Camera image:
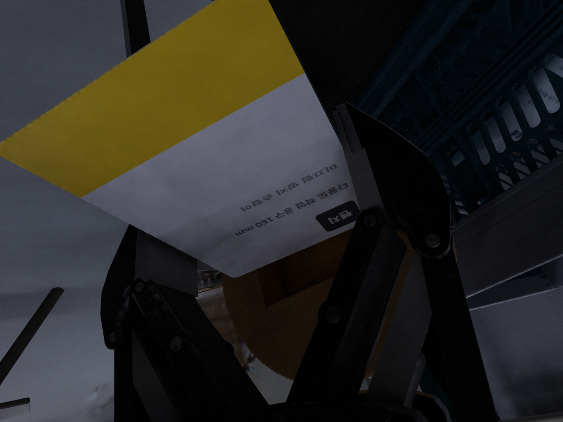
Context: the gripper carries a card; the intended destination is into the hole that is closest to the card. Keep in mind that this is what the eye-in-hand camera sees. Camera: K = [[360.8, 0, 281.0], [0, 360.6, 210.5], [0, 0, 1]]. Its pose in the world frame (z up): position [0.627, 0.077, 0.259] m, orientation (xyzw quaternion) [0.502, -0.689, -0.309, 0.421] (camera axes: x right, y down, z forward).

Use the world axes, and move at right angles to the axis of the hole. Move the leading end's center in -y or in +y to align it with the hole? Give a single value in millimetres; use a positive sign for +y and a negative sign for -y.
5.4

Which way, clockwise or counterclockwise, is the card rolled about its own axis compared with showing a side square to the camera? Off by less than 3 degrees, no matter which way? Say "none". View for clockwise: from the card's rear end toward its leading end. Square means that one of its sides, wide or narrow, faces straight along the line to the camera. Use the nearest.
clockwise

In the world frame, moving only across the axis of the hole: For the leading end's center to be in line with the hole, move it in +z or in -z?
+z

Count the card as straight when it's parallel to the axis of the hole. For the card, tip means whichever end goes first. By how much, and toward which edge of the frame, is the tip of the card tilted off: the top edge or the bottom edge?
12° toward the bottom edge

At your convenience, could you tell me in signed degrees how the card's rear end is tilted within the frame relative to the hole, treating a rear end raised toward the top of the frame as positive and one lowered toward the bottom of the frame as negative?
+12°

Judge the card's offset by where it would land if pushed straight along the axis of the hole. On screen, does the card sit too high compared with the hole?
Yes

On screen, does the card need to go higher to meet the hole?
No

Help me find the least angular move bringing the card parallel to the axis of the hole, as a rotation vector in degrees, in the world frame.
[3, -6, 10]

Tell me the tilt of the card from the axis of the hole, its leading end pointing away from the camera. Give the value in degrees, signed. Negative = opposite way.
3

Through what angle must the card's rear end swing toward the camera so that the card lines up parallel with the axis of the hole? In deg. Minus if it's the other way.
-3

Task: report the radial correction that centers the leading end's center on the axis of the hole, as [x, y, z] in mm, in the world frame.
[-2.6, 5.4, 8.9]
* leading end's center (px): (293, 221)
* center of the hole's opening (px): (312, 252)
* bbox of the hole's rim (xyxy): [251, 192, 389, 307]
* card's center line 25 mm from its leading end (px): (269, 196)
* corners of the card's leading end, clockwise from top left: (226, 224), (353, 164), (377, 218), (234, 278)
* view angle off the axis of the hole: 30 degrees
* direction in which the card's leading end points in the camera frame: [0.43, 0.43, 0.80]
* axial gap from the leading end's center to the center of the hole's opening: 22.9 mm
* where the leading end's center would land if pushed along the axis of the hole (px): (316, 231)
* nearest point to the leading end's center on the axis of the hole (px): (288, 244)
